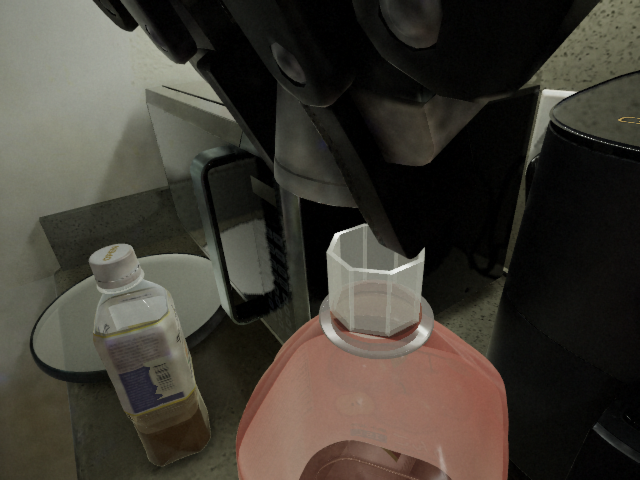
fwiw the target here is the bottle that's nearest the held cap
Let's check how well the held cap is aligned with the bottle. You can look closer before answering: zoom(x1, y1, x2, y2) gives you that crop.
zoom(190, 90, 510, 410)
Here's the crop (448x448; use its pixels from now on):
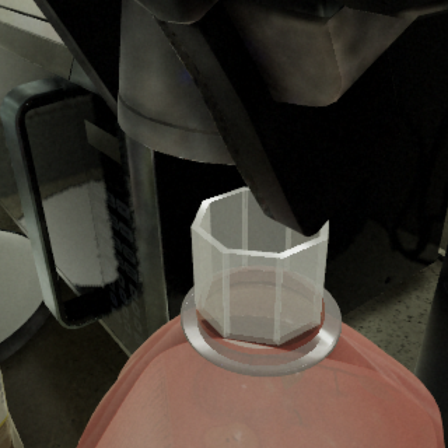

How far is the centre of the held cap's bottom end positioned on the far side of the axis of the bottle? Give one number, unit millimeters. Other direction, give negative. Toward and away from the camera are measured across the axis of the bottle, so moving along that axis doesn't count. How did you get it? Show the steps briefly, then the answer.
Lower end at x=217, y=125, bottle at x=260, y=218
Gap along the axis ≈ 21.2 mm
Pushed straight on, it lands at x=220, y=239
Its miss has a component of 21.0 px nearer to the camera
Scale that way ≈ 2.89 px/mm
Offset = 21.0 / 2.89 = 7.3 mm
Answer: -7.3

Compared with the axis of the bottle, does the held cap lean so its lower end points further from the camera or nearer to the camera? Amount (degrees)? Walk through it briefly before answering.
Lower end at x=217, y=125
10 mm back along its center line: x=224, y=60
If it were straight, that would be at x=215, y=60
The difference has a component of 0.4 px further from the camera
At about 1.72 px/mm, that's 0.4 / 1.72 = 0.2 mm
Its upper end leans asin(0.2 / 10) = 1° that way, so its lower end points nearer to the camera
Answer: 1 degree nearer

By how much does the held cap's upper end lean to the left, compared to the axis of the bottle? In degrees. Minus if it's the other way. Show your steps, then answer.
Lower end at x=217, y=125
10 mm back along its center line: x=224, y=60
If it were straight, that would be at x=215, y=60
The difference has a component of 8.6 px to the right
At about 6.81 px/mm, that's 8.6 / 6.81 = 1.3 mm
Its upper end leans asin(1.3 / 10) = 7° that way, so its lower end points to the left
Answer: -7

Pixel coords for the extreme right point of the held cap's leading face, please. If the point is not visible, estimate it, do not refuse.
x=319, y=135

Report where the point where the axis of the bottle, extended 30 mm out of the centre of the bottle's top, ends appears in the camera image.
x=263, y=55

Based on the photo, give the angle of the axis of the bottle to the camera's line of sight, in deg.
60

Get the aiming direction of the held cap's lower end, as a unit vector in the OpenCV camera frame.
[-0.07, 0.87, 0.48]

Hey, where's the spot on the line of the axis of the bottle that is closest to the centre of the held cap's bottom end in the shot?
x=262, y=108

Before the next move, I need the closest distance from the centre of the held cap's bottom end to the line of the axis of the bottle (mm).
10.3
